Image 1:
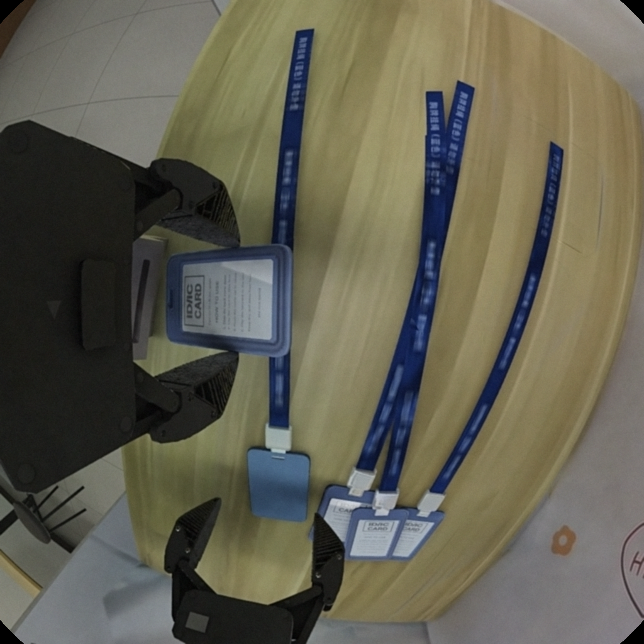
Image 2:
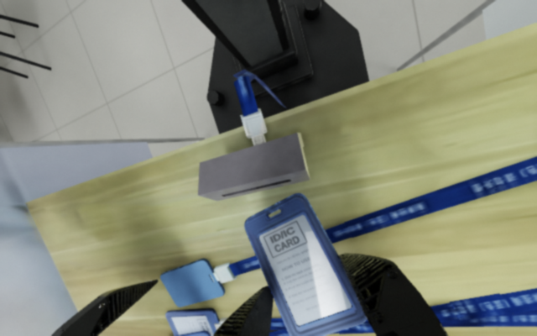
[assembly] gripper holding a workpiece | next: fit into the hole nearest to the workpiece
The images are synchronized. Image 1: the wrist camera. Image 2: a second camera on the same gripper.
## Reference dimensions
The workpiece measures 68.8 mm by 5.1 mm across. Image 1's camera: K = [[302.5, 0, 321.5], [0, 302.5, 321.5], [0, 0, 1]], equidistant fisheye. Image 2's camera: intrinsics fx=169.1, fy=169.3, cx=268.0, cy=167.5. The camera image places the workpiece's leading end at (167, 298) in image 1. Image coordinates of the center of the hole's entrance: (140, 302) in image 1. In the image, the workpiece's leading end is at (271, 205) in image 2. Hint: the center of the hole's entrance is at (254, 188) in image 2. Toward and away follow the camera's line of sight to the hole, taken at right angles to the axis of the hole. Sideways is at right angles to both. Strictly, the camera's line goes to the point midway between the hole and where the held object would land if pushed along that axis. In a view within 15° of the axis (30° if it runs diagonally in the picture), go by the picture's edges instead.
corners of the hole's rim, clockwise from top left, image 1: (143, 259), (150, 259), (138, 343), (132, 343)
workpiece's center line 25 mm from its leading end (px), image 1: (188, 298)
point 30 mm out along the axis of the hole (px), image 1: (153, 314)
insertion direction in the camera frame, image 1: [-0.79, -0.33, 0.52]
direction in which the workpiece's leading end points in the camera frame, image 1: [-0.94, -0.06, 0.35]
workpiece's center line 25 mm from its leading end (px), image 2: (282, 230)
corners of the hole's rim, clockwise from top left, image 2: (220, 195), (290, 179), (291, 181), (224, 196)
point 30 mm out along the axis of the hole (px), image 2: (257, 221)
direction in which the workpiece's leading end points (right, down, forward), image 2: [-0.44, -0.86, 0.26]
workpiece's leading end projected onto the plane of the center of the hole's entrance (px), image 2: (269, 190)
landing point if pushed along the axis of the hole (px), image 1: (159, 293)
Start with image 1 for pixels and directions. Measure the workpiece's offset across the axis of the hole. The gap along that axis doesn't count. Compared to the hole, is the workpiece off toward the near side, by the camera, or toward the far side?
Toward the far side, 10.8 mm.
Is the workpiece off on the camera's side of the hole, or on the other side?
the other side
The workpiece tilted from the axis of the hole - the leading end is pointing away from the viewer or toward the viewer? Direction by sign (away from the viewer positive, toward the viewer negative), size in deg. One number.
-4.0
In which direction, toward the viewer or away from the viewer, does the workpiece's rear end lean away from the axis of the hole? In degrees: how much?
4.0° away
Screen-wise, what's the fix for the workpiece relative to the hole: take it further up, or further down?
Take it further down on the screen.
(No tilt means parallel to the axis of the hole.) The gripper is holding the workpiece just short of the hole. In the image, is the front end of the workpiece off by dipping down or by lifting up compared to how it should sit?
down
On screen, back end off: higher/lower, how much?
Higher, 19.9°
